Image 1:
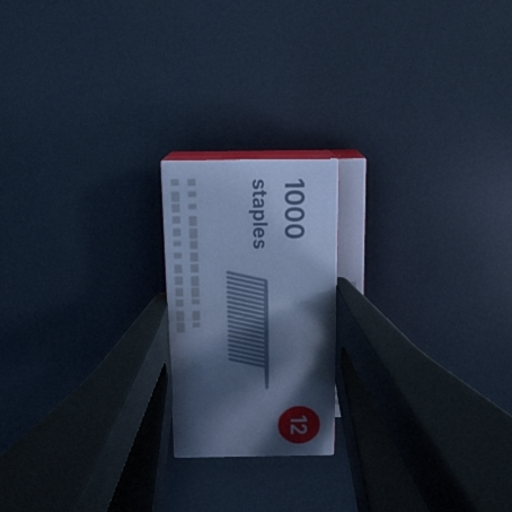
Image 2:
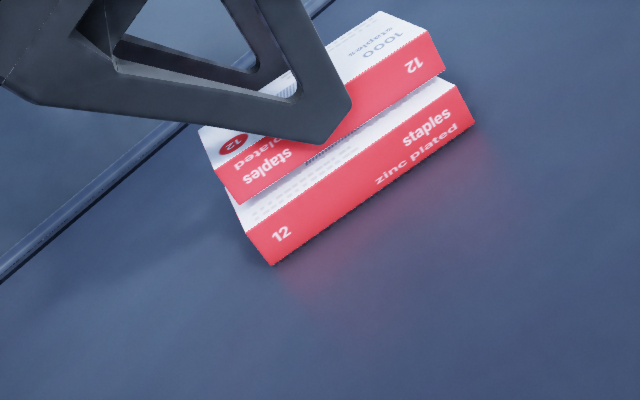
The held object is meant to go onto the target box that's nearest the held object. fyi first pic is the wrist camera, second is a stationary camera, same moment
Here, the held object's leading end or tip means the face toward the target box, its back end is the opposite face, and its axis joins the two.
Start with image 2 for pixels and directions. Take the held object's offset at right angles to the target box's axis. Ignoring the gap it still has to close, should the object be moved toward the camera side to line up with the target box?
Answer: Yes
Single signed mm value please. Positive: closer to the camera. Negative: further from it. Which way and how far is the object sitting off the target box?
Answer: -9.2
